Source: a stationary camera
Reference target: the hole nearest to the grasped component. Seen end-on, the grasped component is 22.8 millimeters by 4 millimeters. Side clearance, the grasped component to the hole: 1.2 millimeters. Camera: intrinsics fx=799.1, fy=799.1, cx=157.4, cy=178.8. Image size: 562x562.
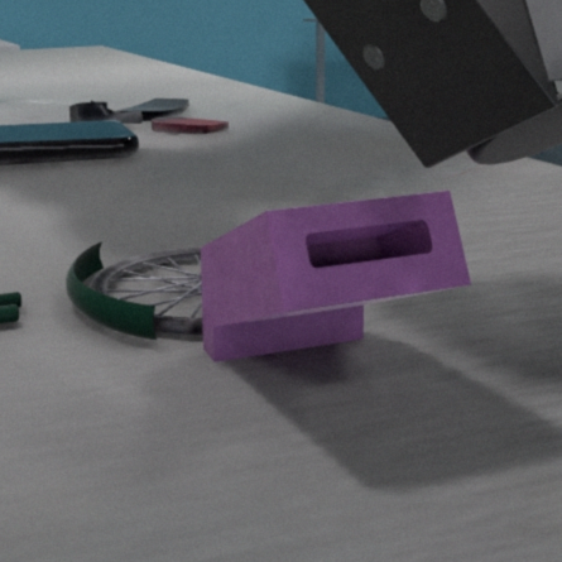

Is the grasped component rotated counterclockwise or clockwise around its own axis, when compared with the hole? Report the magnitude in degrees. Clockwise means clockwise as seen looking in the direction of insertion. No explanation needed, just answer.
Counterclockwise, 6 degrees

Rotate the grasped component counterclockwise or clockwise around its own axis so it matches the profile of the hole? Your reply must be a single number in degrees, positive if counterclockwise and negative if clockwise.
-6
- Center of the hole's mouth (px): [370, 243]
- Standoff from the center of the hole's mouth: 33.5 mm
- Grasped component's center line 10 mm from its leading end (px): [541, 119]
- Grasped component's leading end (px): [500, 153]
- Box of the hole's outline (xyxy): [304, 219, 434, 268]
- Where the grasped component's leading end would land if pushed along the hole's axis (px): [388, 200]
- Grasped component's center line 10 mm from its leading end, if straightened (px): [547, 133]

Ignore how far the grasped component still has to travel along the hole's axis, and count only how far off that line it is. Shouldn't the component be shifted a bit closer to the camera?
Yes

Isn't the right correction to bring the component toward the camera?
Yes
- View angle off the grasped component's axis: 43 degrees
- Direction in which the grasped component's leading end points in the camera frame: [-0.18, 0.43, 0.88]

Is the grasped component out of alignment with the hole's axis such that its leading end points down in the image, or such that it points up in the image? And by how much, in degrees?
Down, 12 degrees
